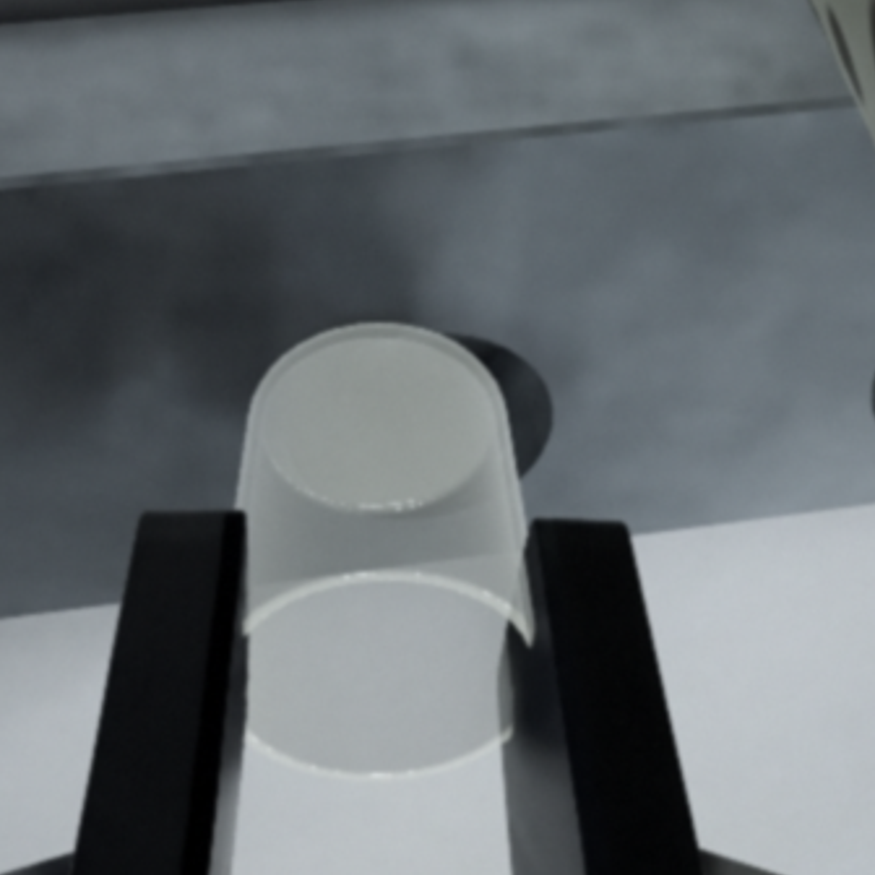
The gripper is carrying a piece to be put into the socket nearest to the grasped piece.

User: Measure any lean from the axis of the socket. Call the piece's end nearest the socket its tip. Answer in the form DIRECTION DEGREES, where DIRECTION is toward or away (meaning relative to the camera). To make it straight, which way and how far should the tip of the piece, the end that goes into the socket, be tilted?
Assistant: toward 6
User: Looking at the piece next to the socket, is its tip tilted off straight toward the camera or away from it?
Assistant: Its tip is tilted off away from the camera.
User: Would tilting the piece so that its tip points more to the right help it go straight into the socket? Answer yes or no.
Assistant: no
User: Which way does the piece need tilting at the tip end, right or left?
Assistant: Left
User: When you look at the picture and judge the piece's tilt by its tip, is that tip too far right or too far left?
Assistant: The tip is too far right.
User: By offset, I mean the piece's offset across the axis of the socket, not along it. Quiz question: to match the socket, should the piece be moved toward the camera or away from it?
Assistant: Away from it
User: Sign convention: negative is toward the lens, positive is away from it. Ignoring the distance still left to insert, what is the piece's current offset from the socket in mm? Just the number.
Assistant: -4
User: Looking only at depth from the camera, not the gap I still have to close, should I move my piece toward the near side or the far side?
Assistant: Toward the far side.
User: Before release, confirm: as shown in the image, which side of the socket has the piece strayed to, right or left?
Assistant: Left
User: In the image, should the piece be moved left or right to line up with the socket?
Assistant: Right
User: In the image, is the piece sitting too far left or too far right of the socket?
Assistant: Left
